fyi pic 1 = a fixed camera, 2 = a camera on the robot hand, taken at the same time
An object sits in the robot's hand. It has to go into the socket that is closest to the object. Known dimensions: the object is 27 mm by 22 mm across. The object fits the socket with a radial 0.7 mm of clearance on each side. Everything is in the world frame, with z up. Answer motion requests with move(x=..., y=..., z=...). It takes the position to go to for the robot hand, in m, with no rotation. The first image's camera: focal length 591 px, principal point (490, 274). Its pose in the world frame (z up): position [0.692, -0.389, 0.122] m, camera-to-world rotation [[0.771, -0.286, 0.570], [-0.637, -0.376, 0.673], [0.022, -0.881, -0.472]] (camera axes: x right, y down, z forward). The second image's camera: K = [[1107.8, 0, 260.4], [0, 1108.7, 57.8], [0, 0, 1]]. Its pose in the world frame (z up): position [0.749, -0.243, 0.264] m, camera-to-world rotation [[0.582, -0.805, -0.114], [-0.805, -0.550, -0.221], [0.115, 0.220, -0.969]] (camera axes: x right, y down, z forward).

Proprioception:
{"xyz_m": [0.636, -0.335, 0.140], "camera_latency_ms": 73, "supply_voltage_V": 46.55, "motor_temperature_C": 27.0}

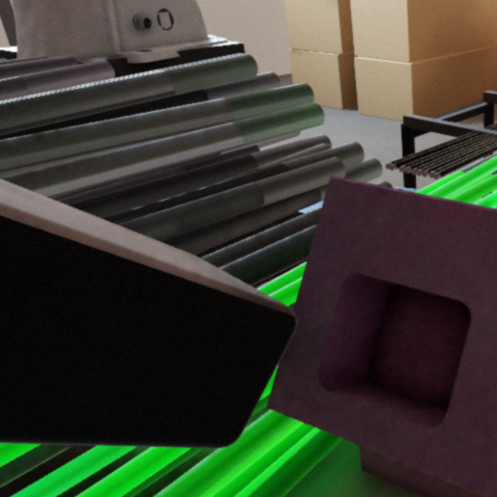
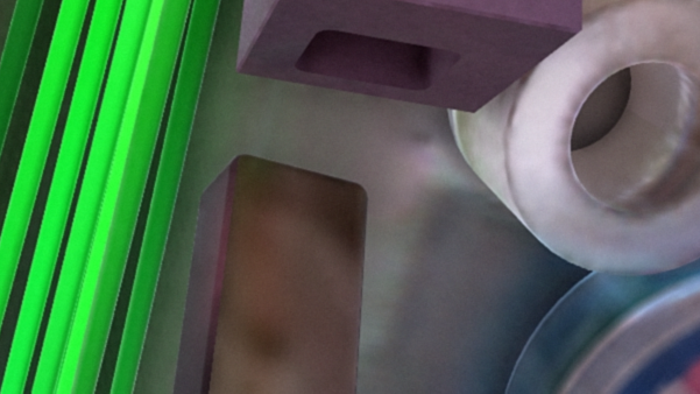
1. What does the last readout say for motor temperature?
27.0 C
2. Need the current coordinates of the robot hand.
[0.636, -0.335, 0.140]
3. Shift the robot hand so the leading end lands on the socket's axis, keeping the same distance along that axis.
move(x=0.644, y=-0.347, z=0.144)
